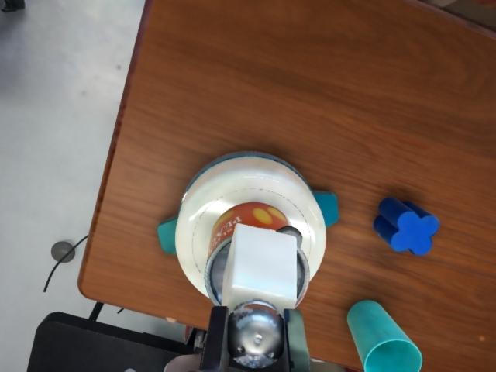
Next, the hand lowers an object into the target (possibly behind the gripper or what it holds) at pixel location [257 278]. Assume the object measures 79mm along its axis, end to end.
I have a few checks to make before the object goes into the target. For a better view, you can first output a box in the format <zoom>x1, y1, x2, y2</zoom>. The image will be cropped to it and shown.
<zoom>130, 92, 410, 372</zoom>
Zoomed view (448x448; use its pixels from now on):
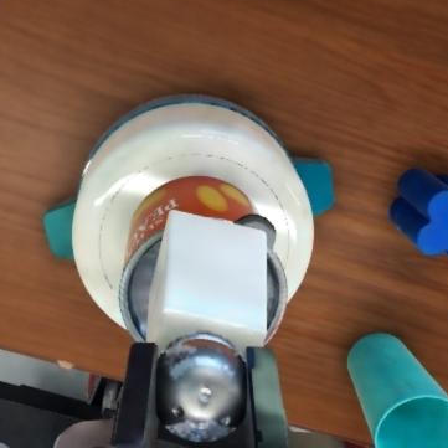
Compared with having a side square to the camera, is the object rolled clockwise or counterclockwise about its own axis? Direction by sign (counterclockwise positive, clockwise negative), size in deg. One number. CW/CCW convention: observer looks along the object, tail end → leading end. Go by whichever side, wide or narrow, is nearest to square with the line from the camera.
-11
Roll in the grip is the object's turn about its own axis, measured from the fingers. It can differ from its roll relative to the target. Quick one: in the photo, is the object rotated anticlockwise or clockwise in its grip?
It's rotated clockwise in its grip.
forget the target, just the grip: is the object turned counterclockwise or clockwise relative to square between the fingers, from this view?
clockwise
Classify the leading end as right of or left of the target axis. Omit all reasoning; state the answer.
right
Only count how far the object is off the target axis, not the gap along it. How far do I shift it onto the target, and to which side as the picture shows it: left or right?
2.9 mm to the left
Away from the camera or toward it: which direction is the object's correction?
Away from the camera.
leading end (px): (206, 262)
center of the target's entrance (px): (203, 297)
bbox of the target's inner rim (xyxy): [128, 227, 278, 363]
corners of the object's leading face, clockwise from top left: (169, 207), (266, 230), (242, 314), (149, 293)
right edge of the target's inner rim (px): (278, 287)
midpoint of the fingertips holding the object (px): (200, 377)
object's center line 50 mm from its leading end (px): (203, 344)
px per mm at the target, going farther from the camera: 2.4
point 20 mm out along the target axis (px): (207, 326)
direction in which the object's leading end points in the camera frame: [0.05, -0.27, 0.96]
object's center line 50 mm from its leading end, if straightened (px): (219, 342)
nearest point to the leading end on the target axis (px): (205, 307)
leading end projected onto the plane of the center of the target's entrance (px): (205, 253)
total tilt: 5°
